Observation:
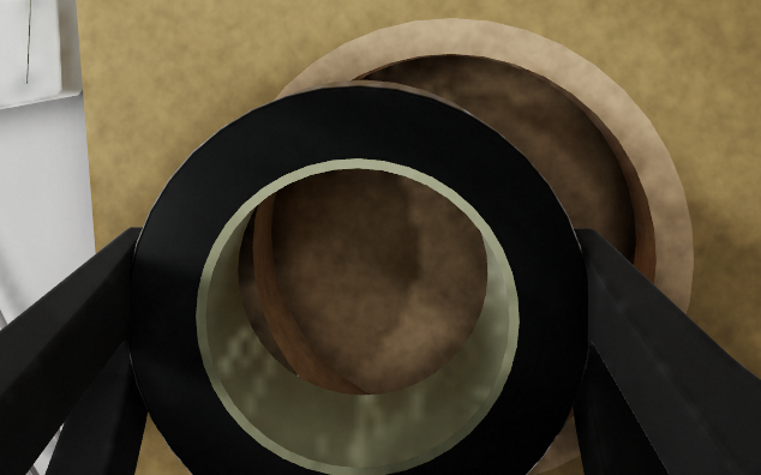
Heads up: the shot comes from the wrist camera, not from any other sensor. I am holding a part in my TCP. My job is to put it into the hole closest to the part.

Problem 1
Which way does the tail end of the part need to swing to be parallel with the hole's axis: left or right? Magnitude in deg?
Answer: Left, 5°
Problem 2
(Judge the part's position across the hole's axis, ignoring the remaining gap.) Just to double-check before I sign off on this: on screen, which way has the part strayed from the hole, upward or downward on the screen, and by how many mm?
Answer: Downward, 2 mm
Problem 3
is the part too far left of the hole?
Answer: yes
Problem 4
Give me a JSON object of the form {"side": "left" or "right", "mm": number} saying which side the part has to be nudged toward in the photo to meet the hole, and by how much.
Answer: {"side": "right", "mm": 13}
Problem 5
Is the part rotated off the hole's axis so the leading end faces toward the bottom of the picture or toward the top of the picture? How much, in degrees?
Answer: Up, 1°
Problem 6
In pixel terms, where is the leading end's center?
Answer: (362, 272)
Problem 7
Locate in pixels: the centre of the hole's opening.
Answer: (449, 254)
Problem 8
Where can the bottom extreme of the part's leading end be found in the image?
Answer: (362, 460)
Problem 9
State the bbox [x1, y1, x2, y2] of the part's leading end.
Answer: [172, 81, 554, 458]
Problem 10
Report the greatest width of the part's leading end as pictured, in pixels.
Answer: 385 px
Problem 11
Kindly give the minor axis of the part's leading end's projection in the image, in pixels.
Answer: 377 px
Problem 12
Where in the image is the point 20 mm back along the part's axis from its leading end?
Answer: (357, 317)
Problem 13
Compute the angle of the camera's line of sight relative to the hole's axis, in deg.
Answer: 13°
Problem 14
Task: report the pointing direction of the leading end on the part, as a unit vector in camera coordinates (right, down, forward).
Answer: [0.02, -0.05, 1.00]
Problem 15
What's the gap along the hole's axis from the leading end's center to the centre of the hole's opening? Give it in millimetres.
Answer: Hard to tell when looking along the axis: about 0 to 7 mm. A look from the side would settle it.
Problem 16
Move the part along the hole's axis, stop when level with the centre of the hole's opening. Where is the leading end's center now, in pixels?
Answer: (364, 268)
